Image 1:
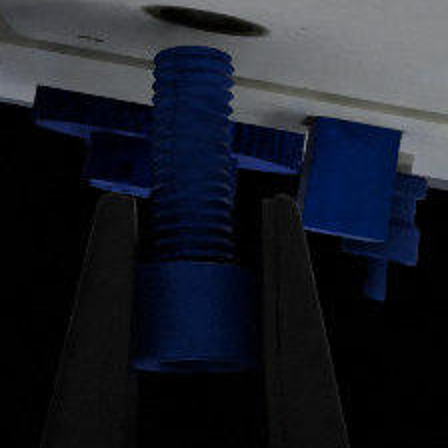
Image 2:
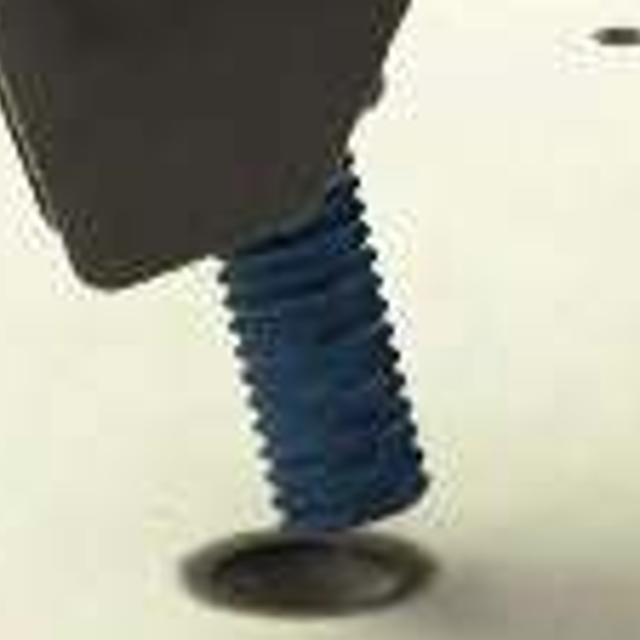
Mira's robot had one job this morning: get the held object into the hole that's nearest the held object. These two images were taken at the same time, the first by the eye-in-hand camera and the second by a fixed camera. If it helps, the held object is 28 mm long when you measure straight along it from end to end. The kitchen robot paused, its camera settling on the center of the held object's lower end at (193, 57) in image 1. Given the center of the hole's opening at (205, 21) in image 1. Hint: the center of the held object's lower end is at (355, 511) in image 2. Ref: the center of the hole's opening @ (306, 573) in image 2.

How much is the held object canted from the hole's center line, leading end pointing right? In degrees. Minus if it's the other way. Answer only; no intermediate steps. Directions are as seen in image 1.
-10.2
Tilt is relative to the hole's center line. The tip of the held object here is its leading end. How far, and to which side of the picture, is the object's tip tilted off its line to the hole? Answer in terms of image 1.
10.2° to the left
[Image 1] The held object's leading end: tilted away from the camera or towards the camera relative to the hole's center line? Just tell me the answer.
away
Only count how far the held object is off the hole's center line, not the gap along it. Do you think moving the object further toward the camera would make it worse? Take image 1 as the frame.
No
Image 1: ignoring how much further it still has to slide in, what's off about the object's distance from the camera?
it's too far
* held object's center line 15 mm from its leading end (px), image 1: (194, 215)
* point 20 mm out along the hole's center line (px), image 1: (166, 234)
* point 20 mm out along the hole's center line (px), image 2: (302, 196)
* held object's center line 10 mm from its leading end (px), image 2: (311, 319)
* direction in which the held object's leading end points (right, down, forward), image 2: [0.22, 0.95, 0.20]
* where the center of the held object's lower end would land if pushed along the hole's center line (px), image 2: (355, 574)
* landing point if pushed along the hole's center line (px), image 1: (199, 23)
